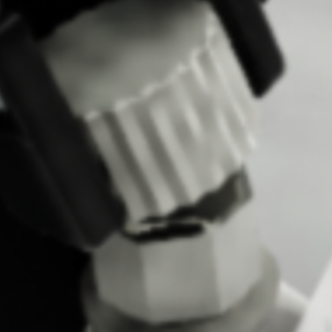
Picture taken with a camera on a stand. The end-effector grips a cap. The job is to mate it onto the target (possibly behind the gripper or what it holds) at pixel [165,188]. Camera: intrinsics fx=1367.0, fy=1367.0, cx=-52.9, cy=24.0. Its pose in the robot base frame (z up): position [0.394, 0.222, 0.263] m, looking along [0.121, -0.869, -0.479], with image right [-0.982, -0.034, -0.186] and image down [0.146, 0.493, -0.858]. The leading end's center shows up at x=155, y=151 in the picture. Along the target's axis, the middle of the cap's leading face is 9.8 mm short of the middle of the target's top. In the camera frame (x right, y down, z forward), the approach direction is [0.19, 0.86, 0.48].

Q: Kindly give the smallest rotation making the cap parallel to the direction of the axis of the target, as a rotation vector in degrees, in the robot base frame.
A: [-3, -15, 0]
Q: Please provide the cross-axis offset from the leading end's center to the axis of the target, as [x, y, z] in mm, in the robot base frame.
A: [-0.8, -3.8, 0.0]
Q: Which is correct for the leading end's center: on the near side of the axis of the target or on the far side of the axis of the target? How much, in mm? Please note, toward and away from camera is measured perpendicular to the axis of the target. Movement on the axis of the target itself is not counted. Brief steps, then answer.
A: Leading end at x=155, y=151, target at x=165, y=188
Gap along the axis ≈ 9.8 mm
Pushed straight on, it lands at x=163, y=203
Its miss has a component of 15.0 px to the near side
Scale that way ≈ 3.94 px/mm
Offset = 15.0 / 3.94 = 3.8 mm
So: Near side, 3.8 mm
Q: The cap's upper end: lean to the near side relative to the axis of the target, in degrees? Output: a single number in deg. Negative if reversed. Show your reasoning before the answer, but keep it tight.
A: If it were straight, the cap would be seen about 55° from end-on
It's seen about 58° from end-on
Its upper end leans 58 - 55 = 3° to the far side, so its leading end points to the near side
So: -3
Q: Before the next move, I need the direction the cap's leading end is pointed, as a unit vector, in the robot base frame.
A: [-0.25, 0.05, -0.97]
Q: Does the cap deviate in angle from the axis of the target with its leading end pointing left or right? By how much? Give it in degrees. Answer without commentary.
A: Right, 15 degrees
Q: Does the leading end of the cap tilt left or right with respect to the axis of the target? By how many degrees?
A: Right, 15 degrees
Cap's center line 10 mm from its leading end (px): x=131, y=98
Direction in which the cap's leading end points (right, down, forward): [0.43, 0.82, 0.39]
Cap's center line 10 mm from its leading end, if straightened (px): x=148, y=96
